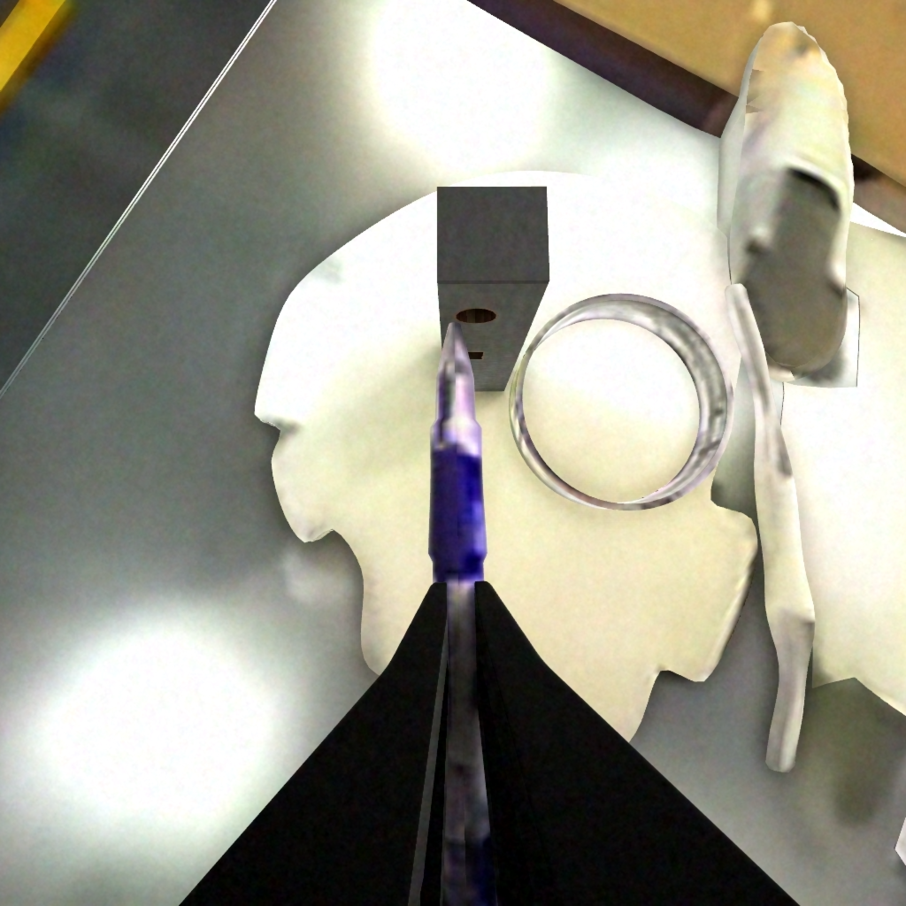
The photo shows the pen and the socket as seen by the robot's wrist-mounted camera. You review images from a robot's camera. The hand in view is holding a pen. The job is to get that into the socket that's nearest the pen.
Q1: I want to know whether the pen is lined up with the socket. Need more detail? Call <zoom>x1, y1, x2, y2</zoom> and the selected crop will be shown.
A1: <zoom>360, 280, 540, 460</zoom>
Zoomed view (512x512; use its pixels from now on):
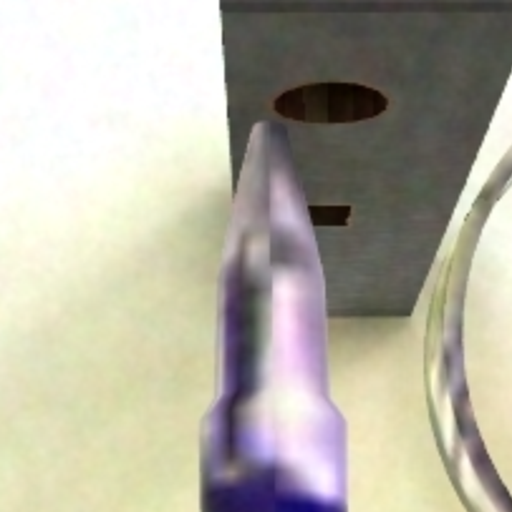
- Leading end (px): (268,126)
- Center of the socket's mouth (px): (330,105)
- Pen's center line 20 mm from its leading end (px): (273,351)
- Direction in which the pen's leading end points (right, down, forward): [-0.02, -0.98, 0.18]
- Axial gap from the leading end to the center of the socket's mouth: 3.5 mm
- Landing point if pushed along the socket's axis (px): (268,87)
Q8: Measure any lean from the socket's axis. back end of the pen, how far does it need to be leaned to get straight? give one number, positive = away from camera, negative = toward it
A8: +3°
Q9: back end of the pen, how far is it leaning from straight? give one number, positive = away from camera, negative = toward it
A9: -3°
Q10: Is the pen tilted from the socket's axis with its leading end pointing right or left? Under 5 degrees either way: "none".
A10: none
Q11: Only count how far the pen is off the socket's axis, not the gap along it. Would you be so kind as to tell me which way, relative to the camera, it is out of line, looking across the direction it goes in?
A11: Toward the camera
